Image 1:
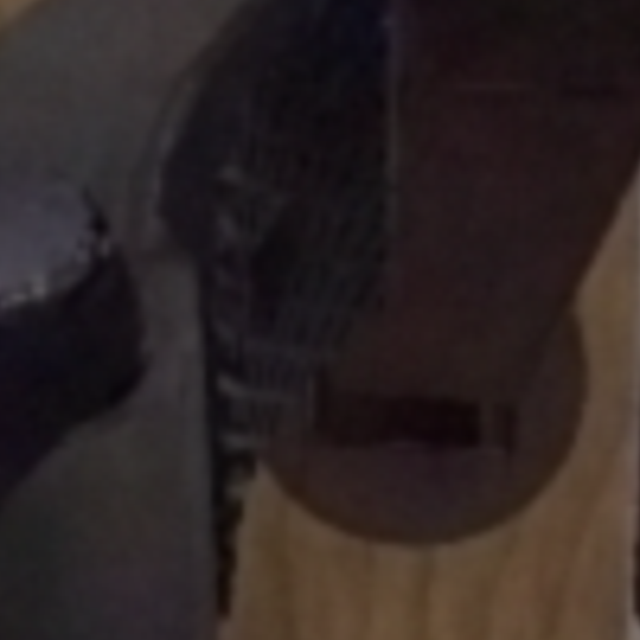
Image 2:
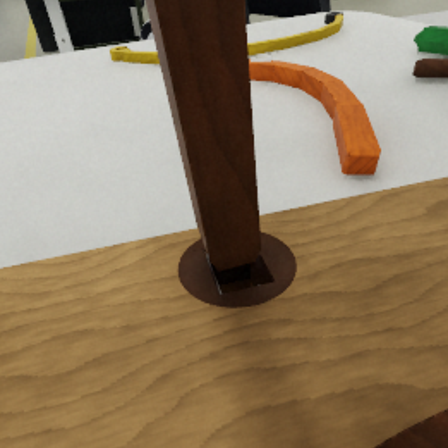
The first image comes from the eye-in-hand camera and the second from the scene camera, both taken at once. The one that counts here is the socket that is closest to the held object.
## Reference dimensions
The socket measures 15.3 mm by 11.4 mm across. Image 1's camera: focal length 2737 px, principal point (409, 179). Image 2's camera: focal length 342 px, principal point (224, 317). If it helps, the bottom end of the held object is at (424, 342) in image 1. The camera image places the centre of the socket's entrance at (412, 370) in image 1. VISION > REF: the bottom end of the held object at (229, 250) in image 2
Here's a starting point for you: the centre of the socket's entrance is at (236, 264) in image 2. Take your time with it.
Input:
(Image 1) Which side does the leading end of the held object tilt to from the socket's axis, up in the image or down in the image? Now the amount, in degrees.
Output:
4.2° down
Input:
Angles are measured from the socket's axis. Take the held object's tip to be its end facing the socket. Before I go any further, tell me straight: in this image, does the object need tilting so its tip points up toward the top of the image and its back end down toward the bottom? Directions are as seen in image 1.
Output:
Yes
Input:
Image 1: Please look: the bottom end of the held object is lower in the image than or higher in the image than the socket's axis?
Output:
Higher
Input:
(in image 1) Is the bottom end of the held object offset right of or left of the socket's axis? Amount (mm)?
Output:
1 mm right
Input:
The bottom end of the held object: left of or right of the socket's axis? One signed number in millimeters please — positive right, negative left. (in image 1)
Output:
1
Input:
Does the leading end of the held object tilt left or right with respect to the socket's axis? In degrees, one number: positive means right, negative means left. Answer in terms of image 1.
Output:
-1.5
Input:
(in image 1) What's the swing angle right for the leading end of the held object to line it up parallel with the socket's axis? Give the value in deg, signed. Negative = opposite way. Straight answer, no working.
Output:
1.5
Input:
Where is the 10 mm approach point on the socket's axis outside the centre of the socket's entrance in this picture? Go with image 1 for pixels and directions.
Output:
(421, 343)
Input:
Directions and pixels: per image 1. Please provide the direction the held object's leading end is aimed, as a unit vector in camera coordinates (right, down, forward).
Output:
[-0.10, 0.35, 0.93]
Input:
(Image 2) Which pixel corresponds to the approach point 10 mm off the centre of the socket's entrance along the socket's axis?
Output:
(235, 228)
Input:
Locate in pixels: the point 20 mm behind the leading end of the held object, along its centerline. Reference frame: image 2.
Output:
(215, 163)
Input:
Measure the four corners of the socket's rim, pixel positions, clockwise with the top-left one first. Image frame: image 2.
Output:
(204, 249), (250, 239), (271, 280), (220, 292)
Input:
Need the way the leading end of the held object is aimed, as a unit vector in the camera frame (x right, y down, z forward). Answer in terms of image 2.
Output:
[0.13, 0.65, 0.75]
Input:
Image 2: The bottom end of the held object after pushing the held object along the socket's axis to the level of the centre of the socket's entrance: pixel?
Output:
(230, 263)
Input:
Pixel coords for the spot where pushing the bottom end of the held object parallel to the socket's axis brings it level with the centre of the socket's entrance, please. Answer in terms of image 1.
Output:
(420, 353)
